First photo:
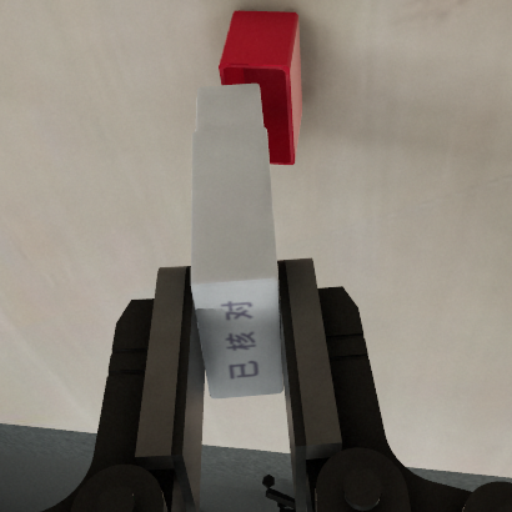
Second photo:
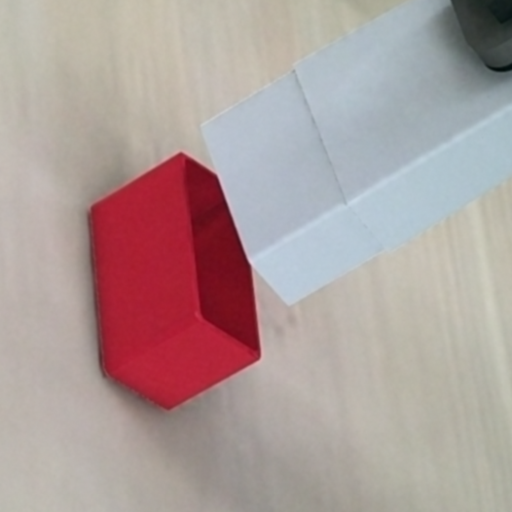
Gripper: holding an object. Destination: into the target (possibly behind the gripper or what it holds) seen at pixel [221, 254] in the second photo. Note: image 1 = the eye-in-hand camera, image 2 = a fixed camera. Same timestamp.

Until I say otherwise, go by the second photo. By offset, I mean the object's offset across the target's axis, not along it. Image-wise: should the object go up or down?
Down
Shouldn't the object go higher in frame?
No
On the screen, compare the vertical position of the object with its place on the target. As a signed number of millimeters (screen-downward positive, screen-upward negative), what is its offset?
-3.8 mm
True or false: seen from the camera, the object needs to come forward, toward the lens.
False
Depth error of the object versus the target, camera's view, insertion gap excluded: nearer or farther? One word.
nearer
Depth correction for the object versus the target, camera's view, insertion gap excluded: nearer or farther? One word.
farther
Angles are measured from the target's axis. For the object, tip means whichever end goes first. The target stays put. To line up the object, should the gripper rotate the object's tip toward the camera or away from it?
Rotate the tip 16.7° away from the camera.
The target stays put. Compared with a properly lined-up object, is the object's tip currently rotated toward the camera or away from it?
The tip is rotated 16.7° toward the camera.
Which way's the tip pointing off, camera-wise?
Toward the camera.
